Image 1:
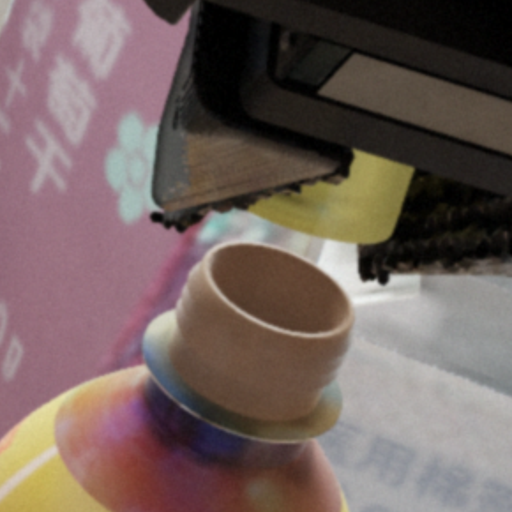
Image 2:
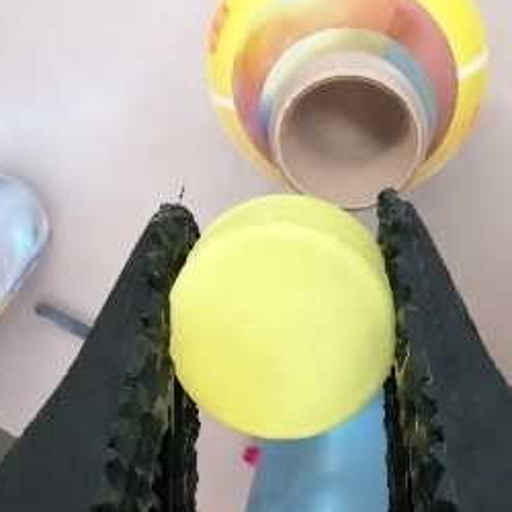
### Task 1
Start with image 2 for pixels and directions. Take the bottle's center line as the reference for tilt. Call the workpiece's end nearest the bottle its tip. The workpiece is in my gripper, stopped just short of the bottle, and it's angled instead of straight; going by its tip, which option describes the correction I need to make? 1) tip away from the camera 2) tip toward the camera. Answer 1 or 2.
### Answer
2

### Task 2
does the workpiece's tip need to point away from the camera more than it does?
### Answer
no

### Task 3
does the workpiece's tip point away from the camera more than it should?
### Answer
yes

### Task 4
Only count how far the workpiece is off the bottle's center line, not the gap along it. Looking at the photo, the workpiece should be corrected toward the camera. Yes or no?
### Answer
Yes

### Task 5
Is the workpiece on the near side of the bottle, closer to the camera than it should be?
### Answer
No

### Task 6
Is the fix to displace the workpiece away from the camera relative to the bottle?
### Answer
No

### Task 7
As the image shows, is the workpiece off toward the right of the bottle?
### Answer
No

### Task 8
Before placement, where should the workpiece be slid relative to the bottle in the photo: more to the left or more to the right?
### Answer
It should be slid more to the right.
